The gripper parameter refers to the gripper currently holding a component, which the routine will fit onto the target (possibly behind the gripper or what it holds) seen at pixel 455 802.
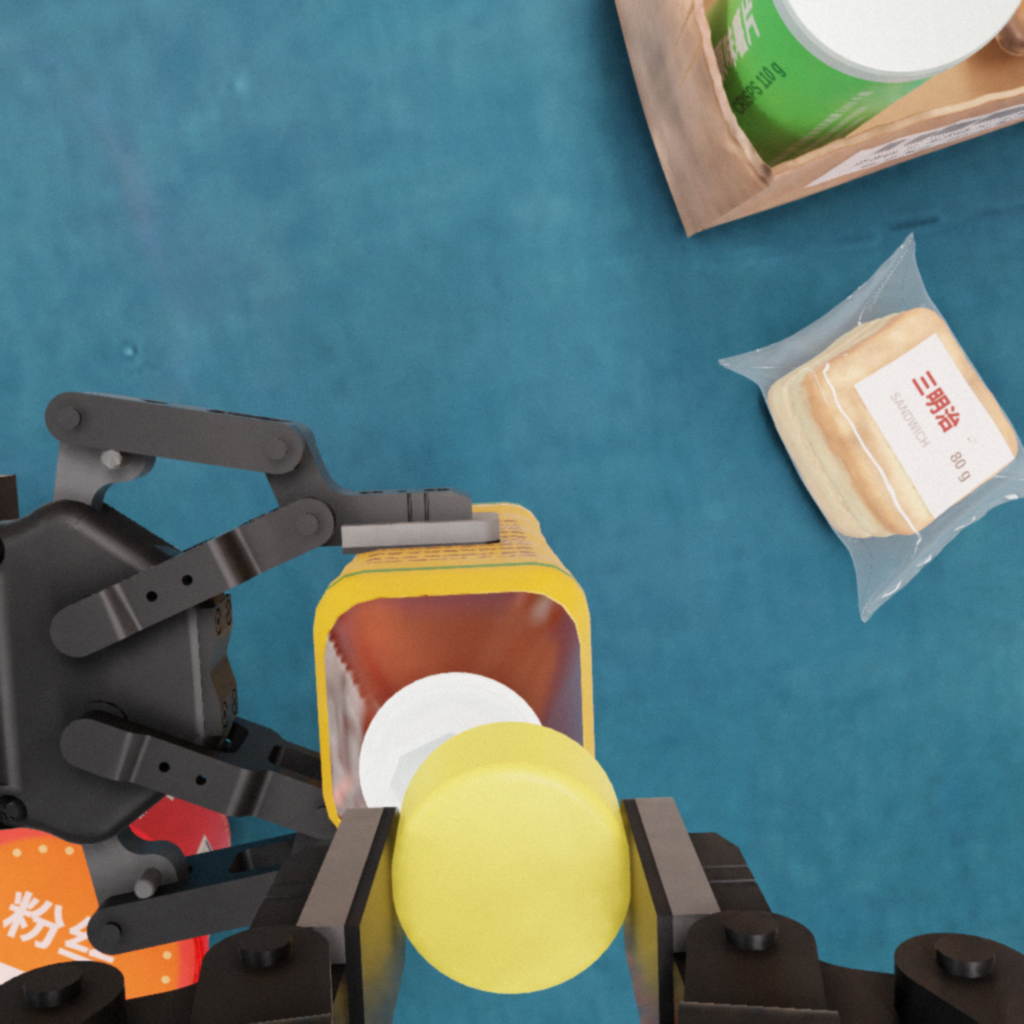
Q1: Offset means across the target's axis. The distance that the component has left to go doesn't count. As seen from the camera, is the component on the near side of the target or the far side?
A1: near

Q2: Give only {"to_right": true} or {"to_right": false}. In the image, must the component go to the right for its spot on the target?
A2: {"to_right": false}

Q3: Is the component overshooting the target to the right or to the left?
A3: right

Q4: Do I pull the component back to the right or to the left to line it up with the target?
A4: left

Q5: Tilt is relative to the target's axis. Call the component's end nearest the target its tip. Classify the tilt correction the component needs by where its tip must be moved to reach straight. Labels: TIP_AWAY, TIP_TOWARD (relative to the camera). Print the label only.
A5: TIP_AWAY

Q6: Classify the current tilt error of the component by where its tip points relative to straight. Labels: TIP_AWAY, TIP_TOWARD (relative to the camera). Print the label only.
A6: TIP_TOWARD
